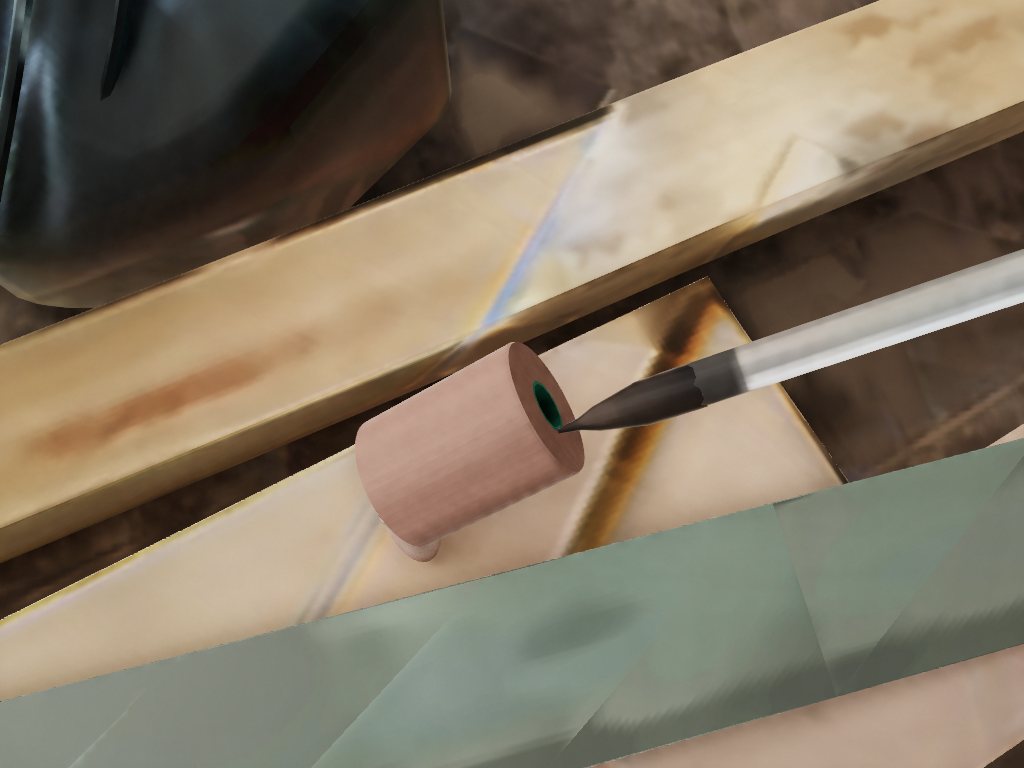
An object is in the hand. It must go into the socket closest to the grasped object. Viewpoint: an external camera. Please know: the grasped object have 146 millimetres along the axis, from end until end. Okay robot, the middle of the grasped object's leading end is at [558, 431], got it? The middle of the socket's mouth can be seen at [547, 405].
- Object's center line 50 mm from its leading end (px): [854, 332]
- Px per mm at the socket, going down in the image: 5.6
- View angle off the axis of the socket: 73°
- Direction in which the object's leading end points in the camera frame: [-0.91, 0.32, 0.25]
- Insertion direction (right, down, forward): [-0.84, 0.44, 0.32]
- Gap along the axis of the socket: 2 mm
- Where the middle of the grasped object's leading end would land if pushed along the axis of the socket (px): [547, 436]
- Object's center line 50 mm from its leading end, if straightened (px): [837, 291]
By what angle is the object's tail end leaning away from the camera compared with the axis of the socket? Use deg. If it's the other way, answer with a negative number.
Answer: 4
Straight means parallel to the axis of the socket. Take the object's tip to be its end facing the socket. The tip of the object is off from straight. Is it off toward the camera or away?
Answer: toward
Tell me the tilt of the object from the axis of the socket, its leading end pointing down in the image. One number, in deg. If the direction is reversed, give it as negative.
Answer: -8
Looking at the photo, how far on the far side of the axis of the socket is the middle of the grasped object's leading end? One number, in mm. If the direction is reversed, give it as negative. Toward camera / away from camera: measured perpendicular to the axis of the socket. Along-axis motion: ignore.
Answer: -8
